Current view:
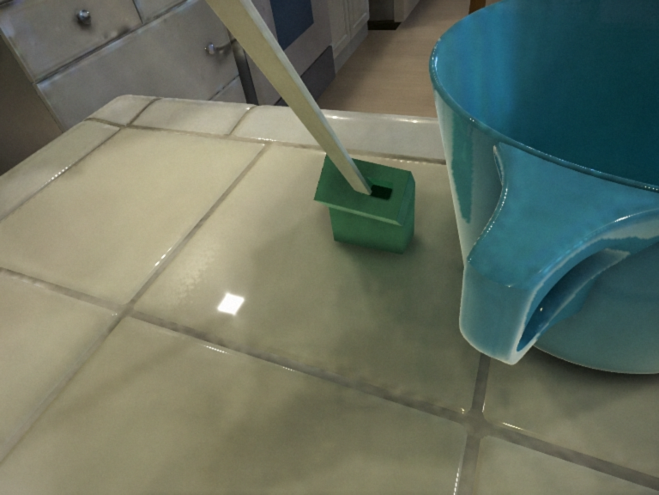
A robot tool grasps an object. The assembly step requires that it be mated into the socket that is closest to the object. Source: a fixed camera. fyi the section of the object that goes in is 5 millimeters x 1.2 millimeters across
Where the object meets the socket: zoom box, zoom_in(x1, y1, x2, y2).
zoom_in(310, 140, 410, 240)
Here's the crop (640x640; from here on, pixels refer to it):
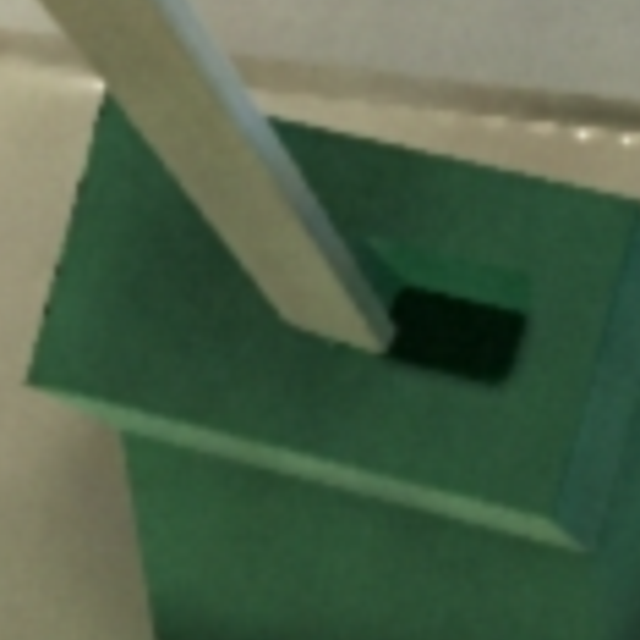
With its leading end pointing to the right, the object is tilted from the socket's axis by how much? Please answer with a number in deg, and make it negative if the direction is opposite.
-0.6
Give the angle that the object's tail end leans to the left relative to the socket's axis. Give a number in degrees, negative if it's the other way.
-0.6
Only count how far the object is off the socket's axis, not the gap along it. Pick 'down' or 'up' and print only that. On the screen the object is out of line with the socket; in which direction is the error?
down
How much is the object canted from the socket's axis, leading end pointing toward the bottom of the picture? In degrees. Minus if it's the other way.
4.9
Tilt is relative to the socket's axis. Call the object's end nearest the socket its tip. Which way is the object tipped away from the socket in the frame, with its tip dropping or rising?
dropping
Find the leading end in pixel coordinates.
(341, 326)
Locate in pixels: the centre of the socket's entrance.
(426, 308)
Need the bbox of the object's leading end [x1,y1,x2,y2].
[283, 295, 400, 357]
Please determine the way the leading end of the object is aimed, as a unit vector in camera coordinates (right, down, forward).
[0.26, 0.12, 0.96]
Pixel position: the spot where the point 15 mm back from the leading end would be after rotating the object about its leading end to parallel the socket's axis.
(261, 257)
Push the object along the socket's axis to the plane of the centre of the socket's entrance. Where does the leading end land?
(369, 350)
